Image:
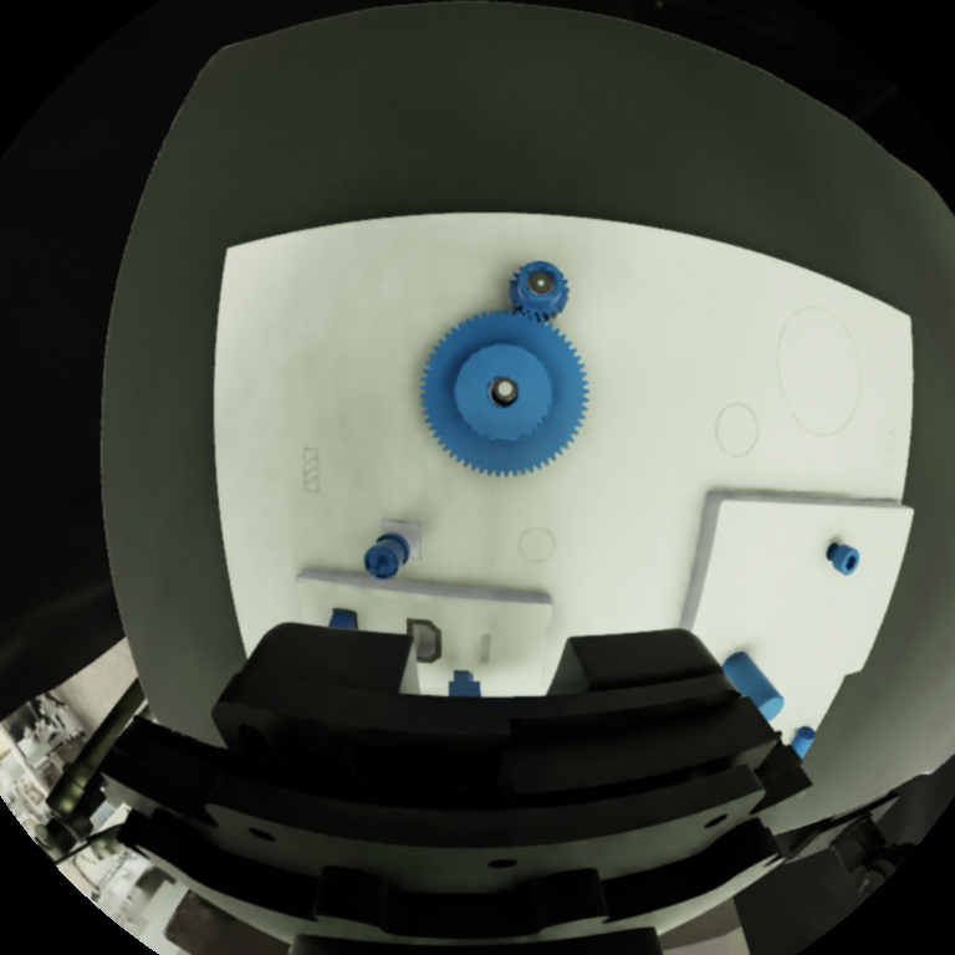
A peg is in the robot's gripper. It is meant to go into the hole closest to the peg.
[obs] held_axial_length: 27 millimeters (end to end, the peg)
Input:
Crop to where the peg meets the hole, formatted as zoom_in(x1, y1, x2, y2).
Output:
zoom_in(390, 580, 560, 750)
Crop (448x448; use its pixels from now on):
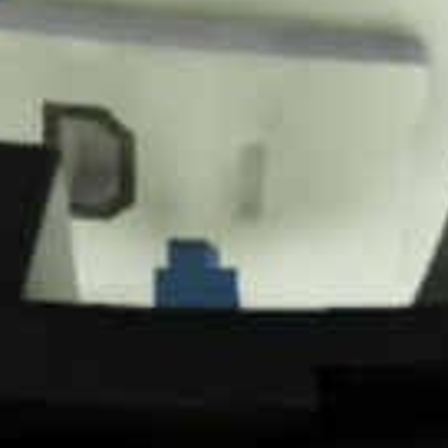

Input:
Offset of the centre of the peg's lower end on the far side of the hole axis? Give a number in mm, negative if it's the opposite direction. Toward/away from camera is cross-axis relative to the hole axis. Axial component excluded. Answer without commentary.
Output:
7.3

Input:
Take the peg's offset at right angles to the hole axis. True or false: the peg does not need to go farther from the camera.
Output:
True

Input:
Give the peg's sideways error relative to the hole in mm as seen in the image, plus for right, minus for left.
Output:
+21.5 mm

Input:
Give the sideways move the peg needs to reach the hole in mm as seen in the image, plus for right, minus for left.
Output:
-21.5 mm
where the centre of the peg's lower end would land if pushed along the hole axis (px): [202, 232]
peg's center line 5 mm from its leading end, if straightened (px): [188, 298]
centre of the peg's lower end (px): [192, 278]

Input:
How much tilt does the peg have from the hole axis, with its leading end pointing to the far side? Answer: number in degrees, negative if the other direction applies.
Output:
3
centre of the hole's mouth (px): [89, 165]

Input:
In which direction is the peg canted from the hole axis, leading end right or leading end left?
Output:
left

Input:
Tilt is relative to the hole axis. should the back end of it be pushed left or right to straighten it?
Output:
left
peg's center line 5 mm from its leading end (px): [193, 297]
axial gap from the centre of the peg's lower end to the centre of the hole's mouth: 13.0 mm
